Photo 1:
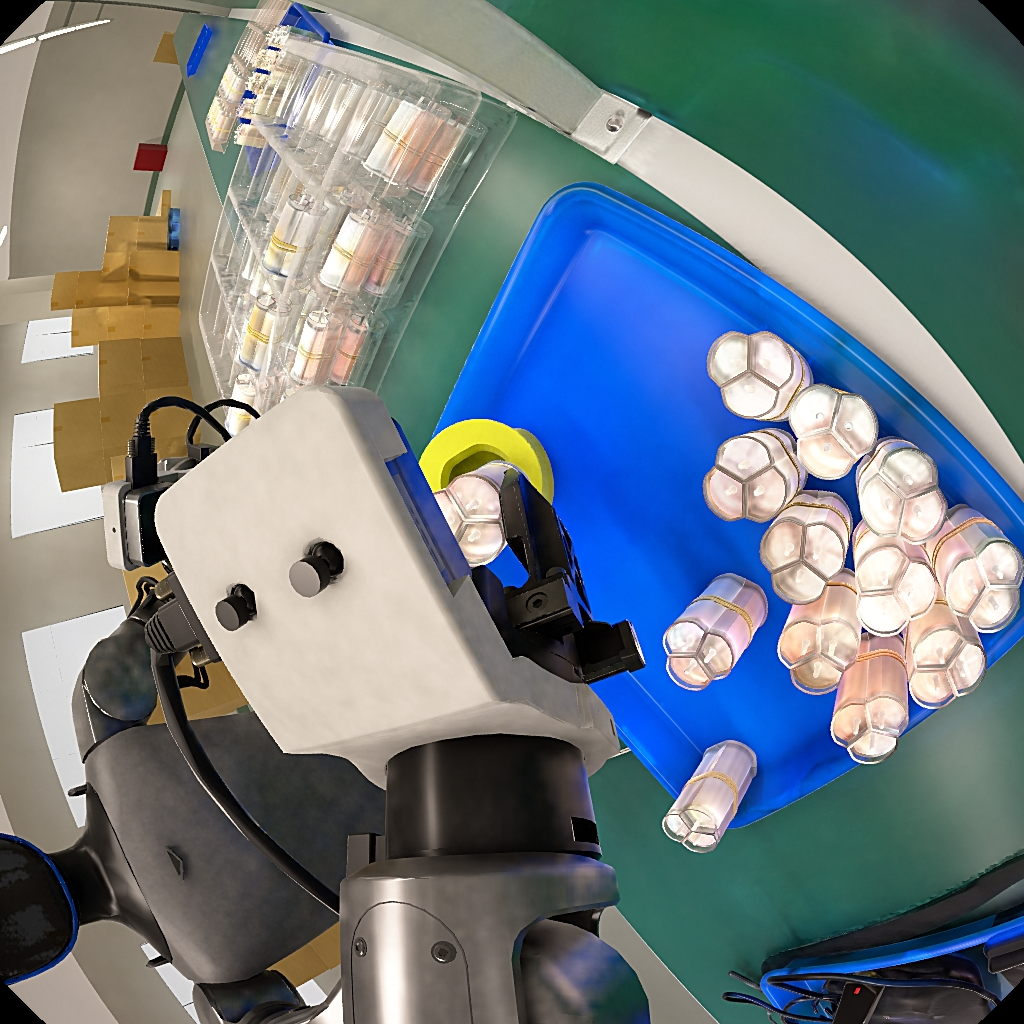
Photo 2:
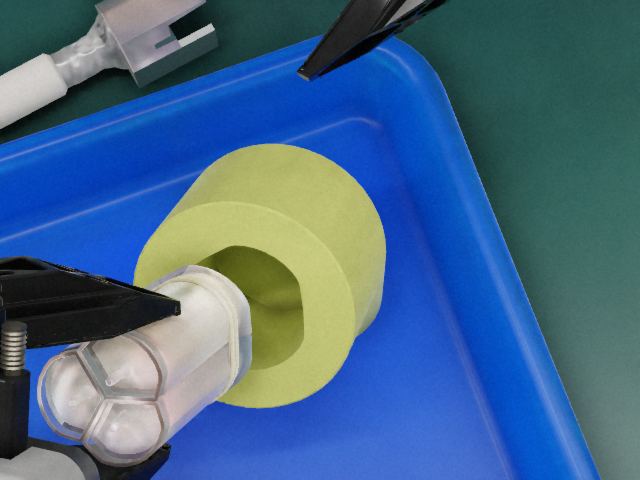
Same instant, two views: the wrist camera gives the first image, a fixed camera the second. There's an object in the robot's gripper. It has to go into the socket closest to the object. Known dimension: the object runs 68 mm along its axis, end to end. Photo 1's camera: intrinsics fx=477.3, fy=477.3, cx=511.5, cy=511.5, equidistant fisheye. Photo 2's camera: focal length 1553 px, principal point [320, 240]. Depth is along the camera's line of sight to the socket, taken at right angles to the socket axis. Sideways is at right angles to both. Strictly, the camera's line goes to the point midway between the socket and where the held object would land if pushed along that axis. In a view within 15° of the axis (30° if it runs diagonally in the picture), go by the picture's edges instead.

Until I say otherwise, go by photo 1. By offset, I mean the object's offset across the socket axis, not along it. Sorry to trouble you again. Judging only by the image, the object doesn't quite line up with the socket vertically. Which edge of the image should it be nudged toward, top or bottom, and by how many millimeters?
Top, 8.9 mm
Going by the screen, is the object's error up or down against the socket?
The error is down on the screen.
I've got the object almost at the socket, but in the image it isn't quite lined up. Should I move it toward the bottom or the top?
top
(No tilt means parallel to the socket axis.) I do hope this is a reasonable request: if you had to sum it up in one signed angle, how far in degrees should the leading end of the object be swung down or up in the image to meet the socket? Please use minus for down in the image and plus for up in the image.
-7°
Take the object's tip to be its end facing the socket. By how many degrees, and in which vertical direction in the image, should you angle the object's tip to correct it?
7° down
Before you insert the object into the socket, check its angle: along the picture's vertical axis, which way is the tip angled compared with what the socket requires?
Up
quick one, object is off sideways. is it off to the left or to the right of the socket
to the right
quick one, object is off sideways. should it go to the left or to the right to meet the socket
to the left
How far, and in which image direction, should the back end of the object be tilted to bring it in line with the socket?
10° to the right
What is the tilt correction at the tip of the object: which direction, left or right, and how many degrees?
Left, 10°
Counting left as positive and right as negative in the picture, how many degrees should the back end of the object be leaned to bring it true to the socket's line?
-10°
